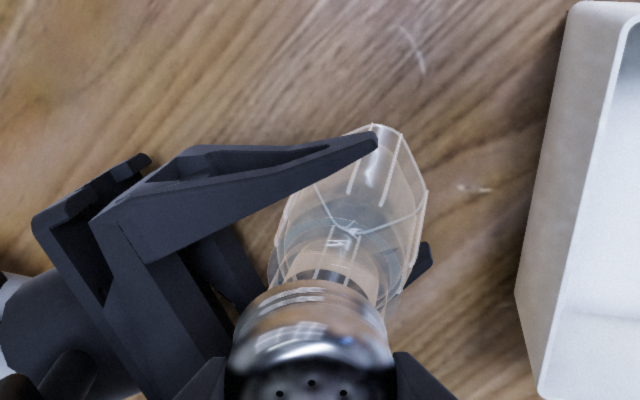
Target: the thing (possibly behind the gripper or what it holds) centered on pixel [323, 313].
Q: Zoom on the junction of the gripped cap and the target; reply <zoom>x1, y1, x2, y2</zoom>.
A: <zoom>150, 130, 420, 400</zoom>
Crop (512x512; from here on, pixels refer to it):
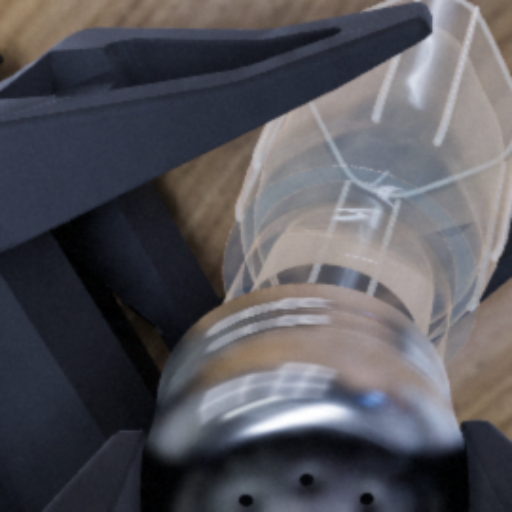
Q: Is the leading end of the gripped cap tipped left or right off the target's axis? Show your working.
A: Leading end at (304, 408)
10 mm back along its center line: (305, 468)
If it were straight, that would be at (284, 465)
The difference has a component of 20.5 px right
At about 9.51 px/mm, that's 20.5 / 9.51 = 2.2 mm
Its tail end leans asin(2.2 / 10) = 13° that way, so its leading end points left
Answer: left
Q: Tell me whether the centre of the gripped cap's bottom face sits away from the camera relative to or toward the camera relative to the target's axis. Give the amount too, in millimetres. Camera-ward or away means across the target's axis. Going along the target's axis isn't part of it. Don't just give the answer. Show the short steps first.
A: Leading end at (304, 408), target at (328, 347)
Gap along the axis ≈ 18.2 mm
Pushed straight on, it lands at (333, 322)
Its miss has a component of 25.2 px toward the camera
Scale that way ≈ 6.41 px/mm
Offset = 25.2 / 6.41 = 3.9 mm
Answer: toward, 3.9 mm
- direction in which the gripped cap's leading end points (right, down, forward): [-0.03, -0.40, 0.92]
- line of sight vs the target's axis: 35°
